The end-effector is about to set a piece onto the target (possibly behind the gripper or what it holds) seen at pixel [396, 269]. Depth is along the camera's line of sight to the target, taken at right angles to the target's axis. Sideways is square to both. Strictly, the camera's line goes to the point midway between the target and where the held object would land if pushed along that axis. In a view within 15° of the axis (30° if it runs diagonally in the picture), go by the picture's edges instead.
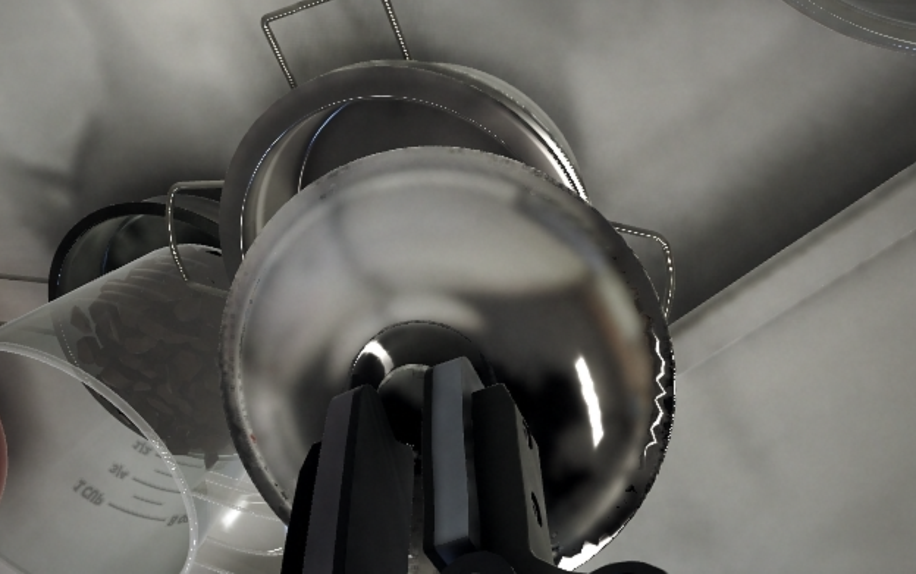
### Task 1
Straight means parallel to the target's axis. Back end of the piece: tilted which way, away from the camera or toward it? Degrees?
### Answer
Toward the camera, 17°
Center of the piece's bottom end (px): (433, 382)
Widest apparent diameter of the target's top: 401 px
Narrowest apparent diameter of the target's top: 343 px
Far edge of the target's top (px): (321, 399)
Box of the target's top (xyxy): [217, 67, 597, 432]
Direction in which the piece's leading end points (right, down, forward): [0.19, -0.14, 0.97]
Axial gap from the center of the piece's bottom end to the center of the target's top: 38 mm
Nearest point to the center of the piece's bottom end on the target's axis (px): (338, 345)
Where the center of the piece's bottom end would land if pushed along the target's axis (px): (475, 298)
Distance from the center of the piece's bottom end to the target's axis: 21 mm
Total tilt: 18°
